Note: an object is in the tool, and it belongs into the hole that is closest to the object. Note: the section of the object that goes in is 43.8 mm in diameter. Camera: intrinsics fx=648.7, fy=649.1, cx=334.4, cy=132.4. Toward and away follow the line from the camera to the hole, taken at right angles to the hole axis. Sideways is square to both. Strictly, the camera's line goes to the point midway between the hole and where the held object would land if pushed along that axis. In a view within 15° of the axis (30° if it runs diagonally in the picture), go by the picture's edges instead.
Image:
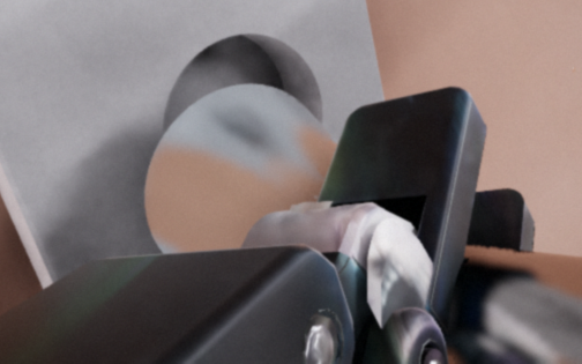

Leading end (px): (243, 183)
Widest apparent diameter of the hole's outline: 181 px
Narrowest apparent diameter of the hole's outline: 156 px
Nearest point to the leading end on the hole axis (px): (297, 141)
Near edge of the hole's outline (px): (171, 89)
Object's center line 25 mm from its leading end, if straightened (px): (308, 216)
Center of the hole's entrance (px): (249, 124)
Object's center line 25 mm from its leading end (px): (305, 220)
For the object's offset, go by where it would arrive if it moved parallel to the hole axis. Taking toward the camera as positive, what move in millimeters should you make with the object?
-8.8 mm
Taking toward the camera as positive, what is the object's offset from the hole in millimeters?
8.8 mm
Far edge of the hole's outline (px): (314, 154)
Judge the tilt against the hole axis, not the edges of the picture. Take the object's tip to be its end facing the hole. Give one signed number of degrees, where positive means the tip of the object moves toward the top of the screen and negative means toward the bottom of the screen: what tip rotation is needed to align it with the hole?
-2
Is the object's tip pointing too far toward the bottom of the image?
No
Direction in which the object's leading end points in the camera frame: [-0.57, -0.21, 0.79]
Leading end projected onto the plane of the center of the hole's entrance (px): (199, 161)
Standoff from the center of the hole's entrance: 0.0225 m
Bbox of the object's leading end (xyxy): [143, 83, 326, 279]
